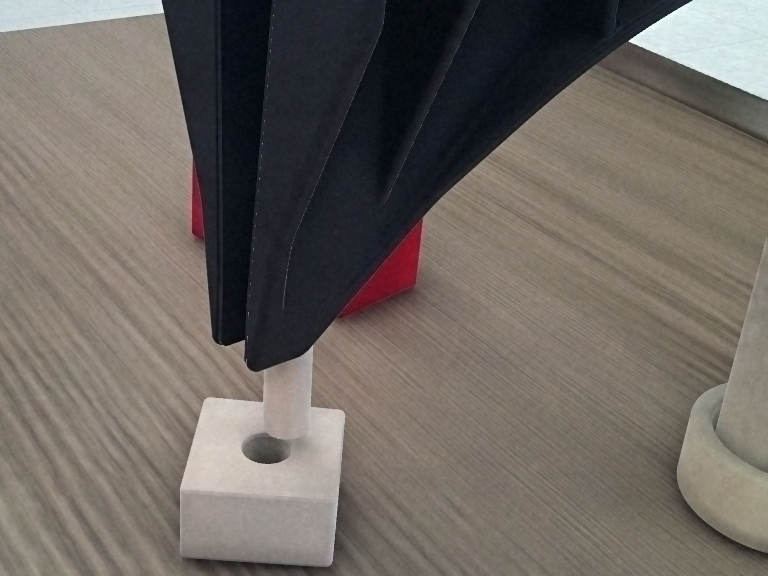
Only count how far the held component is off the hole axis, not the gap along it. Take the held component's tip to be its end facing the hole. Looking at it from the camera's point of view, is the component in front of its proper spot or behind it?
behind

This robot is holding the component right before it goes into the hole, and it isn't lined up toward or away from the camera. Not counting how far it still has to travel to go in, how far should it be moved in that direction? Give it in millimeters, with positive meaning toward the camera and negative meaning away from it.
+2 mm

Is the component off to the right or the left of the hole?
It's off to the right.

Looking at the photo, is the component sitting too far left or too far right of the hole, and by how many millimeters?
Too far right, 3 mm

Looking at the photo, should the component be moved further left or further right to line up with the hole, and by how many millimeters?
Further left, 3 mm
